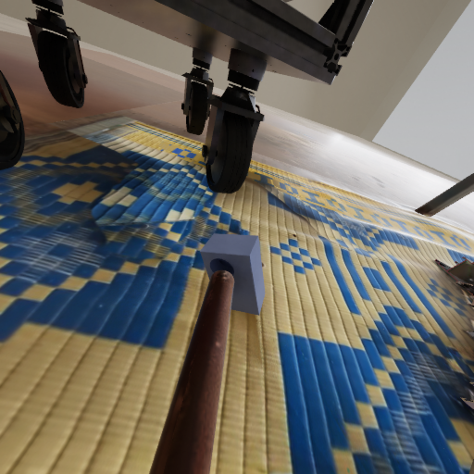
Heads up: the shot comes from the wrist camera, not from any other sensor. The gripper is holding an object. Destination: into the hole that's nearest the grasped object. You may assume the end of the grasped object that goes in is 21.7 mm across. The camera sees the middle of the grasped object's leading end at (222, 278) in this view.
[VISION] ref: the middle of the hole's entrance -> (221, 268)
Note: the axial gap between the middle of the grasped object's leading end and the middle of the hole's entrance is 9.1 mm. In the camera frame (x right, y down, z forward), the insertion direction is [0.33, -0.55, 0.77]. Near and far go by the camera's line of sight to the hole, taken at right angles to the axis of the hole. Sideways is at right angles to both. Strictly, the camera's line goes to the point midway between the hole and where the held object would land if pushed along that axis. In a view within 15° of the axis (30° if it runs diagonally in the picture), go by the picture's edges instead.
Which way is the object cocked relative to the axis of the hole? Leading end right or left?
Left
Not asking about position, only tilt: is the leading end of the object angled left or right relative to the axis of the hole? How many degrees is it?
Left, 10 degrees
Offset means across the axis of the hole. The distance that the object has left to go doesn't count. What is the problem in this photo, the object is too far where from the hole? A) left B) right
B
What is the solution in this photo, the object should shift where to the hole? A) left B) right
A
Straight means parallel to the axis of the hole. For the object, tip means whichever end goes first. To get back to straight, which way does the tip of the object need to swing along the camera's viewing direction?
Toward the camera
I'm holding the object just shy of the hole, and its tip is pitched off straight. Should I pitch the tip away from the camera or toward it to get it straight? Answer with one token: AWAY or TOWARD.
TOWARD
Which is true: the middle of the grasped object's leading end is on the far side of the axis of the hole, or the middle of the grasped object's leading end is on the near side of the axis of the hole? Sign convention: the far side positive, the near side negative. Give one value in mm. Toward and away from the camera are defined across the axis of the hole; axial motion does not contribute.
0.7
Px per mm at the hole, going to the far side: 0.7
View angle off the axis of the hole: 50 degrees
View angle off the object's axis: 41 degrees
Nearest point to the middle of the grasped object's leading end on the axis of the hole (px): (217, 275)
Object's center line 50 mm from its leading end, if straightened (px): (194, 331)
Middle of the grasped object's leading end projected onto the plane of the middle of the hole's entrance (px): (226, 272)
